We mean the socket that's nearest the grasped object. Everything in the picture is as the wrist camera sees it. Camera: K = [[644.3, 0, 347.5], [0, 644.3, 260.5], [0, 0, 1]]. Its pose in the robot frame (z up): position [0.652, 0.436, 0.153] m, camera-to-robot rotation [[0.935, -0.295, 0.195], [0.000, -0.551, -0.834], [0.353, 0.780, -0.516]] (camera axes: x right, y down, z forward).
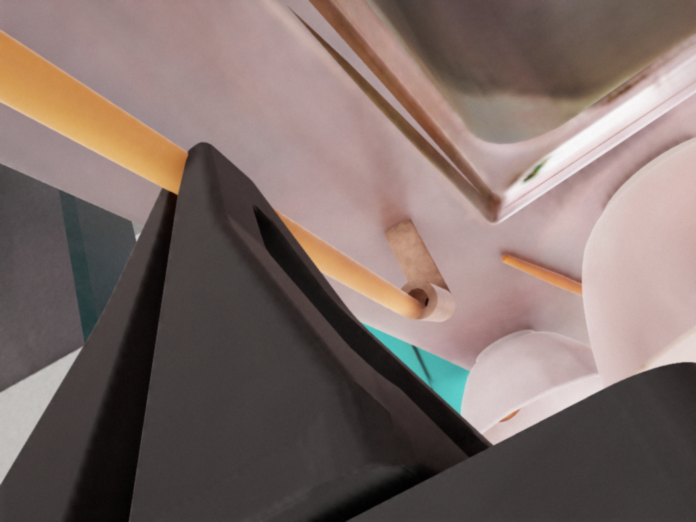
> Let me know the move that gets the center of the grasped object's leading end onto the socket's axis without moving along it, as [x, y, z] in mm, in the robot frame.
[2.3, 2.0, -2.3]
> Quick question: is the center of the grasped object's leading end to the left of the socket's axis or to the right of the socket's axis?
Left
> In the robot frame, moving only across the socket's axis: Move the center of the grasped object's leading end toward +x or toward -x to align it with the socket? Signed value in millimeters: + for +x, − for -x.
2
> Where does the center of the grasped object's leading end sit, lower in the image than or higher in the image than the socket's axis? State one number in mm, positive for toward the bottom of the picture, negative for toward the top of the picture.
4
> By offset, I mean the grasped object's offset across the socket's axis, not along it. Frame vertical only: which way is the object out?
Toward the bottom
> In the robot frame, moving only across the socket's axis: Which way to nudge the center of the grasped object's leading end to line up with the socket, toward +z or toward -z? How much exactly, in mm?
-z, 2 mm
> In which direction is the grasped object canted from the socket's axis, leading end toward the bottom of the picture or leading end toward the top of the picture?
Down
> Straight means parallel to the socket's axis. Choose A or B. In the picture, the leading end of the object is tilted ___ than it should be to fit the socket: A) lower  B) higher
A
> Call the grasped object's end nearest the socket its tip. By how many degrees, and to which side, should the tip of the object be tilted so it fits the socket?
7° to the left
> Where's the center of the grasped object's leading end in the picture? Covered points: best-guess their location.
(412, 309)
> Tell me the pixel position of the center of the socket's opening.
(417, 299)
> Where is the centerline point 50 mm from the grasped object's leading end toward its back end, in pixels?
(357, 277)
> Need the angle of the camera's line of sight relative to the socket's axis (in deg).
11°
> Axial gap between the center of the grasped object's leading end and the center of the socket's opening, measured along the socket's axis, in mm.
Can't tell exactly from nearly end-on: roughly 0 to 13 mm. A side view would help.
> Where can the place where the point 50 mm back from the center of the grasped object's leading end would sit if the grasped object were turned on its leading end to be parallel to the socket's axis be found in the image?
(377, 303)
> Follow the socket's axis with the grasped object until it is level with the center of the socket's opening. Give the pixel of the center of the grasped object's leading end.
(413, 309)
